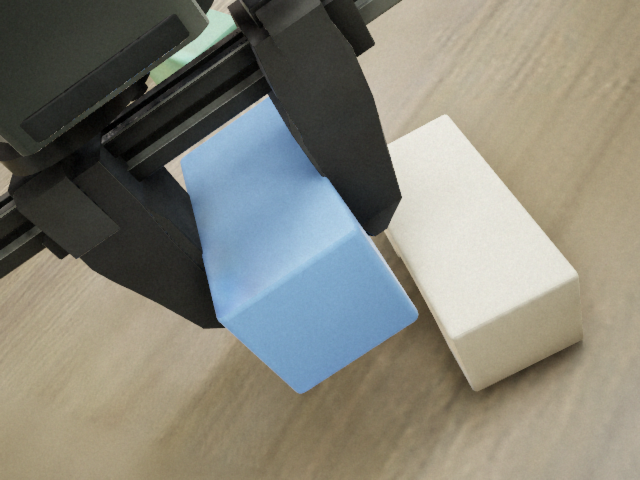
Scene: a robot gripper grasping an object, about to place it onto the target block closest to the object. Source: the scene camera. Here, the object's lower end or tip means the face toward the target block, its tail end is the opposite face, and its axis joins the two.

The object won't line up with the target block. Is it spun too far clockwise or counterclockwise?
It's spun 4° too far counterclockwise.

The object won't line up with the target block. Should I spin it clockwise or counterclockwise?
Spin it 4° clockwise.

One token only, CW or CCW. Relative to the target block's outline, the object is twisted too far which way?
CCW

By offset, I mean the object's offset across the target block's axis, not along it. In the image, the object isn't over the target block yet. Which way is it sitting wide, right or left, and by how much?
Left, 34 mm

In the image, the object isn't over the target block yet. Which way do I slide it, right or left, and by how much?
Right, 34 mm

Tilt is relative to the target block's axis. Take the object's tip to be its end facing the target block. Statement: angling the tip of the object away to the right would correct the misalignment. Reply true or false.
false

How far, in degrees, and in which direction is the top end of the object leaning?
6° to the left

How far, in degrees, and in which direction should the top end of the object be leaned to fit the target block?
6° to the right

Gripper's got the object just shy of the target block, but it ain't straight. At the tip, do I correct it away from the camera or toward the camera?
Away

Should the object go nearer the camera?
No
